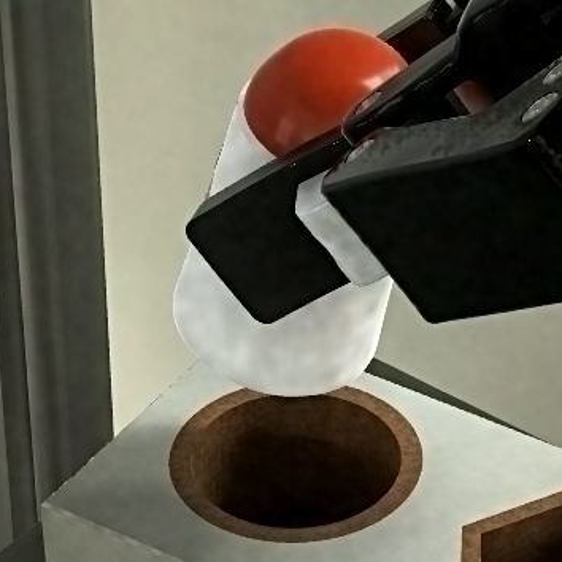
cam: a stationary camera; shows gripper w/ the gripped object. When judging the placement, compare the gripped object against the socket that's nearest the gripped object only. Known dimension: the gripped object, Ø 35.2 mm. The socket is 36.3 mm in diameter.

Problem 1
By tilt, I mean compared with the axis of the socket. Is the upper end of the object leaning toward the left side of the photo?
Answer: No
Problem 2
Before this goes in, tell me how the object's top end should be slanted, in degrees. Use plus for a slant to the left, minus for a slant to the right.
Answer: +14°
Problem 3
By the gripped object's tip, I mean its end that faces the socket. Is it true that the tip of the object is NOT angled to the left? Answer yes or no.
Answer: no
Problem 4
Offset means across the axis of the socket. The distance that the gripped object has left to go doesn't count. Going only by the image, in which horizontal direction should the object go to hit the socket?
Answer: Rightward
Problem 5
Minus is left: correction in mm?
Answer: 3.2 mm
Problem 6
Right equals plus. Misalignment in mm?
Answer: -3.2 mm
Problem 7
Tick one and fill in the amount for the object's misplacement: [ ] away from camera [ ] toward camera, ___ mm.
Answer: Away from camera, 4.4 mm
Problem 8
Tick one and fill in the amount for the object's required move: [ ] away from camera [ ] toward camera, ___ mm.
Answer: Toward camera, 4.4 mm
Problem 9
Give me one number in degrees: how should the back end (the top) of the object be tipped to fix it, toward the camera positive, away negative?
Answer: -6°
